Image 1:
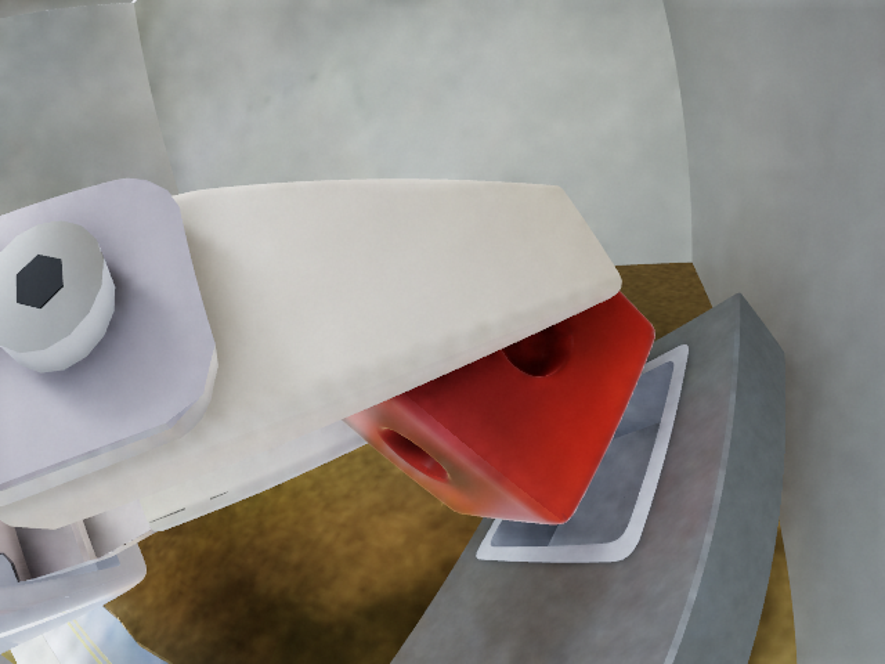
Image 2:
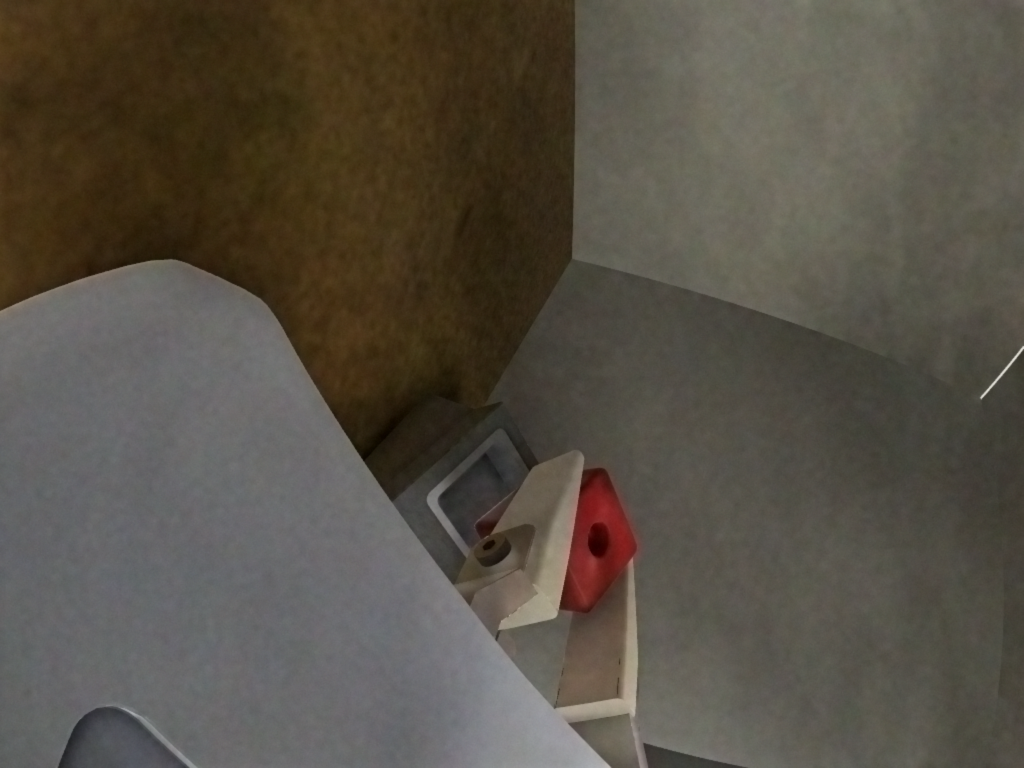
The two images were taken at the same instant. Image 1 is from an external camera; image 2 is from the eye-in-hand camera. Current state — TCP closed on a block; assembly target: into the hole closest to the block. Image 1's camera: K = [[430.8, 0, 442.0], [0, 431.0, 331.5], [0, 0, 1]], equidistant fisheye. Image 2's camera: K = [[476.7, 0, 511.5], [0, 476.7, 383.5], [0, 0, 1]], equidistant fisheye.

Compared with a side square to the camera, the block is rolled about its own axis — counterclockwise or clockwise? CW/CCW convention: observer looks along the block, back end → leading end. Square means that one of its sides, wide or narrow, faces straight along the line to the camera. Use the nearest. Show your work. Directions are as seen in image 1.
Across its leading end, its midline runs from [503, 523] to [596, 361]
Square to the camera, that would run from [487, 511] to [621, 356]
So it's rolled about 28° counterclockwise
=> Counterclockwise

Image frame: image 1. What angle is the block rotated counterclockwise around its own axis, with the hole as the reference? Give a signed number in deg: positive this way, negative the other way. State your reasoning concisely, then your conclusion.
Across its leading end, its midline runs from [503, 523] to [596, 361]
Matched to the hole, that would run from [511, 523] to [588, 365]
So it's rolled about 8° clockwise
=> -8

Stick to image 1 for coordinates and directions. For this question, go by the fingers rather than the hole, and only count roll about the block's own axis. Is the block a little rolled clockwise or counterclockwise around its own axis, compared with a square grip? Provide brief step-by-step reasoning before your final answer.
Across its leading end, its midline runs from [503, 523] to [596, 361]
Square in the fingers, that would run from [511, 523] to [588, 365]
So it's rolled about 8° clockwise
=> Clockwise

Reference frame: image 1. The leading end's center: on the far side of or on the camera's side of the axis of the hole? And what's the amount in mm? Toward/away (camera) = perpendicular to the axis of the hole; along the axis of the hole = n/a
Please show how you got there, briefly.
Image 1: leading end at [556, 435], hole at [581, 460]
Image 2: leading end at [522, 537], hole at [496, 507]
Let g be the gap along the axis, d the offset away from image 1's camera, and s the offset downward in image 1
s ≈ -0.6 mm
In image 1 it looks 5.8 mm out along the axis: 0.88 g + 0.47 d = 5.8
In image 2 it looks 11.1 mm across the axis (down is positive): -1.0 d + 0.07 s = 11.1
Solving: g = 12.5 mm, d = -11.1 mm
=> 11.1 mm to the camera's side
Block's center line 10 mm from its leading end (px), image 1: [512, 397]
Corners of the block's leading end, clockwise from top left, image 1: [546, 382], [663, 330], [571, 531], [460, 517]
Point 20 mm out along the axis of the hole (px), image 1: [507, 398]
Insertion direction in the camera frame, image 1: [0.76, 0.65, 0.05]
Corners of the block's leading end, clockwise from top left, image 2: [469, 524], [532, 473], [566, 547], [512, 603]
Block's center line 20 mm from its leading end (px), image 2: [564, 539]
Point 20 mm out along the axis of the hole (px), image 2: [533, 506]
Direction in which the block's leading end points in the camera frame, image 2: [-0.67, 0.21, 0.71]
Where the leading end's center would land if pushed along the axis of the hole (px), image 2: [500, 536]
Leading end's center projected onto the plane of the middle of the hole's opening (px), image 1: [605, 477]

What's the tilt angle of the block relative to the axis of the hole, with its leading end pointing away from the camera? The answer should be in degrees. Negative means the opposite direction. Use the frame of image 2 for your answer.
0

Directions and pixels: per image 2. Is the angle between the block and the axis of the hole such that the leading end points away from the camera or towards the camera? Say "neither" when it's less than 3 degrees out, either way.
neither
